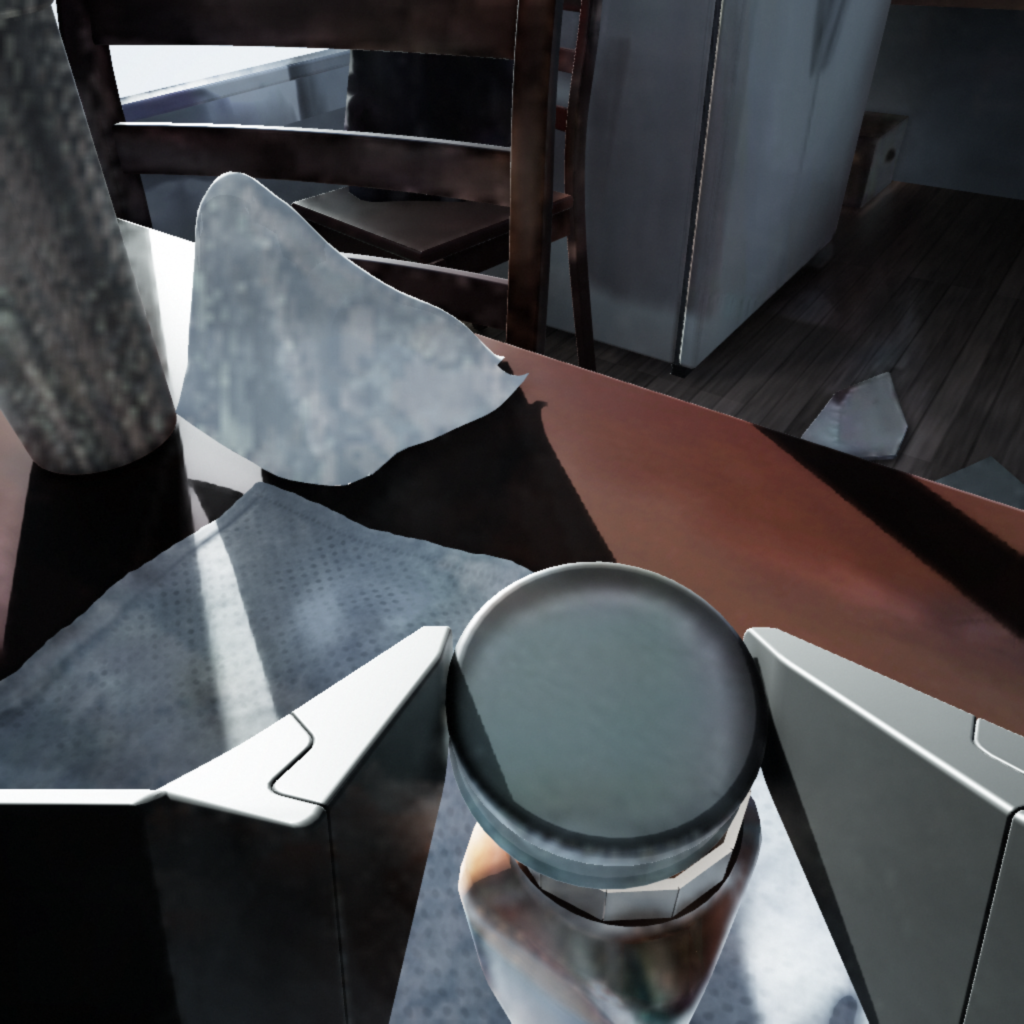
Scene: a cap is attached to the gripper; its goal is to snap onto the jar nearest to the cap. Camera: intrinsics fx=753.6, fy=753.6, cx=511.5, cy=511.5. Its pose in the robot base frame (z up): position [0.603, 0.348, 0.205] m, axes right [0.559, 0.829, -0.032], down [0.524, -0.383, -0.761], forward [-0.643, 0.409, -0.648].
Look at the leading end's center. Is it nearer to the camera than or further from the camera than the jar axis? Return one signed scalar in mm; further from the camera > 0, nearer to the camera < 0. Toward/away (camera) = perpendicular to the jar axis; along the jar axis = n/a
1.2
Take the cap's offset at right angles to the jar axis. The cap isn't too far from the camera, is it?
Yes, it is.
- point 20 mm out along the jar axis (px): (632, 682)
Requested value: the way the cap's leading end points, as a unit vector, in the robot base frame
[-0.14, 0.06, -0.99]
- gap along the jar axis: 6.6 mm
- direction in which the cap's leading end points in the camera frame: [0.00, 0.66, 0.75]
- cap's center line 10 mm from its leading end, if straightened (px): (600, 686)
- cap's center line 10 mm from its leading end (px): (603, 696)
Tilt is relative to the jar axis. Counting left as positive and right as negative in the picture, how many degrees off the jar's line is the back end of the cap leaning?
-3°
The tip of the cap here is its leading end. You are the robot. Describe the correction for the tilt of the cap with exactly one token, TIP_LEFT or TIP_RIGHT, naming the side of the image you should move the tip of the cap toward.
TIP_RIGHT
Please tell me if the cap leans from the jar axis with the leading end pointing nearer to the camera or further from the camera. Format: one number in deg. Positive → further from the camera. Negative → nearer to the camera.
8
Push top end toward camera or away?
away
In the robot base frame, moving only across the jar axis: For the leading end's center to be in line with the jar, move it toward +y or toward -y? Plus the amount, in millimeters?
+y, 2.1 mm
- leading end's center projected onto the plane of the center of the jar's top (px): (595, 755)
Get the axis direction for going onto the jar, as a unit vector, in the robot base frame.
[0.00, 0.00, -1.00]
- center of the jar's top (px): (622, 767)
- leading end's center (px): (597, 729)
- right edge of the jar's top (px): (750, 785)
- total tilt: 9 degrees
